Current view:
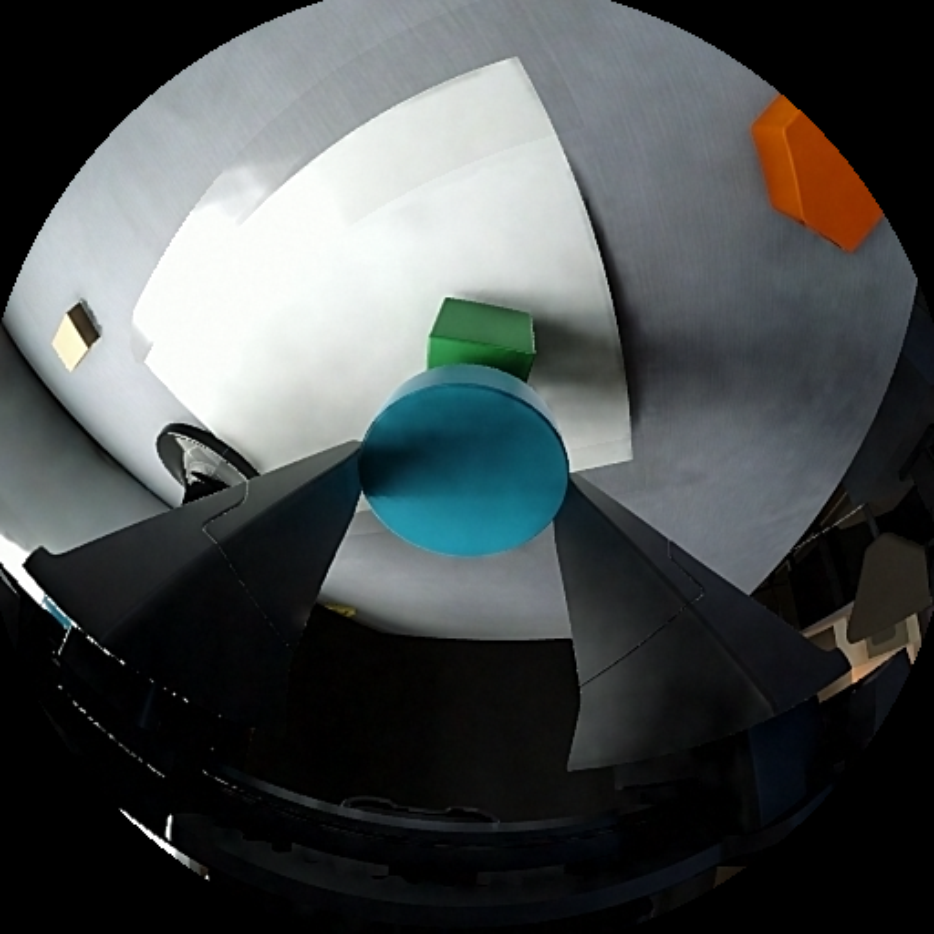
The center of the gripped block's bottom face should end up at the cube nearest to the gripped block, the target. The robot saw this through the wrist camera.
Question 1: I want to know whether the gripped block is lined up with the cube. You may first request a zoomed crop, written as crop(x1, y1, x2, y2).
crop(330, 210, 630, 510)
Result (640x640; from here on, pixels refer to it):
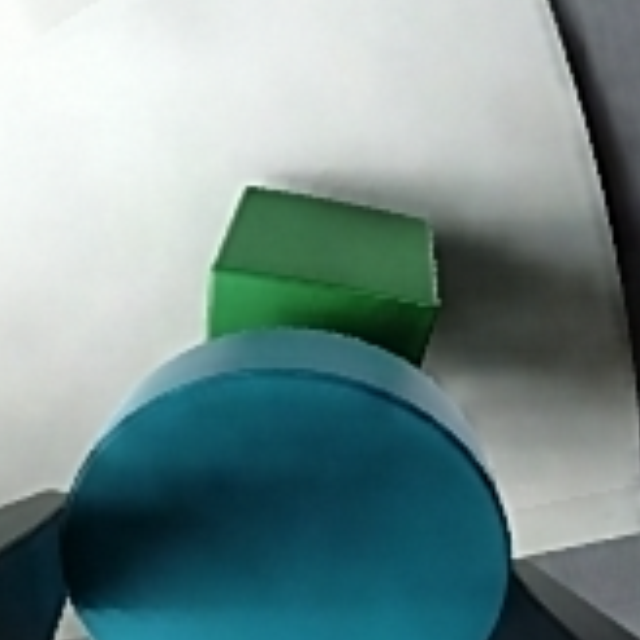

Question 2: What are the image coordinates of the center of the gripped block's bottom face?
[289, 521]

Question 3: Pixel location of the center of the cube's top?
[308, 376]

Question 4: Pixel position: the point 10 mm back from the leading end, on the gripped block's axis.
[284, 567]

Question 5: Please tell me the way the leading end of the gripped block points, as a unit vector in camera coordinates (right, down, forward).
[0.05, -0.57, 0.82]

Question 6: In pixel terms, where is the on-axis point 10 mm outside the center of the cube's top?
[301, 429]

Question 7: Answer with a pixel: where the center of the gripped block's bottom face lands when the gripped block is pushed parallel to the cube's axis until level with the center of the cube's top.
[298, 455]

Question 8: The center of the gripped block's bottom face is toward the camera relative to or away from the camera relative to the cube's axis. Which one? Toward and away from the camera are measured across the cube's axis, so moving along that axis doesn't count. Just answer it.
away

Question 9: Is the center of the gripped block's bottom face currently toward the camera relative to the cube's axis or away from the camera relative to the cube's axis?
away

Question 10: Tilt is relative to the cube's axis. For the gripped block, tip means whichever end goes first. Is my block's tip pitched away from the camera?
Yes.

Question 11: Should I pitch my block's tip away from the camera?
No.

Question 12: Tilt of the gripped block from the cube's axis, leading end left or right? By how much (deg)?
left, 1°

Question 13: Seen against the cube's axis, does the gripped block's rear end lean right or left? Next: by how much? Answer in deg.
right, 1°
